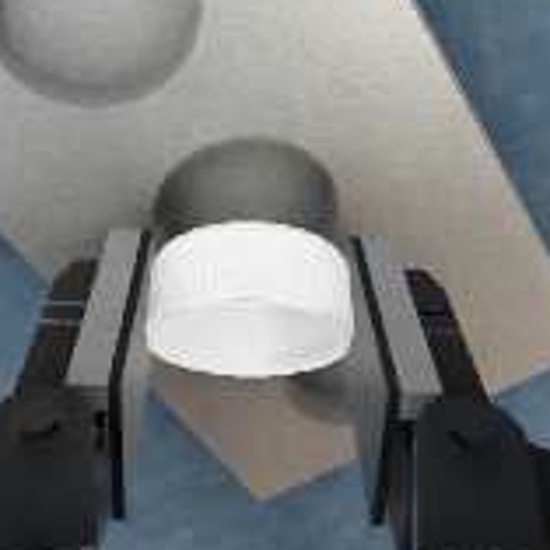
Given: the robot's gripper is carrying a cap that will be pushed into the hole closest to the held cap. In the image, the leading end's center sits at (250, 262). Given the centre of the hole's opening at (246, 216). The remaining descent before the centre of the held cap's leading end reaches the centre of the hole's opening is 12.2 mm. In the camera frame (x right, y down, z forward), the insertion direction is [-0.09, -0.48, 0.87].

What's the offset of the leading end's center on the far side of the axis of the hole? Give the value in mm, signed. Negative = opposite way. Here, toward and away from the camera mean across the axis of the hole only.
-0.1
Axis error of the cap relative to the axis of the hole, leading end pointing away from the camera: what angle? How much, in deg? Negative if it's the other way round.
-24
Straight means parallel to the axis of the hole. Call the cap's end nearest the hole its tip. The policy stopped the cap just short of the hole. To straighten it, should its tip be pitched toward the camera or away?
Its tip should be pitched away from the camera.
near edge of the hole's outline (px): (234, 137)
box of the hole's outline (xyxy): [151, 136, 339, 289]
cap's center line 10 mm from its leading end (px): (249, 321)
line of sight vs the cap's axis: 64°
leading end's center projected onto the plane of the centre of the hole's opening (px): (243, 216)
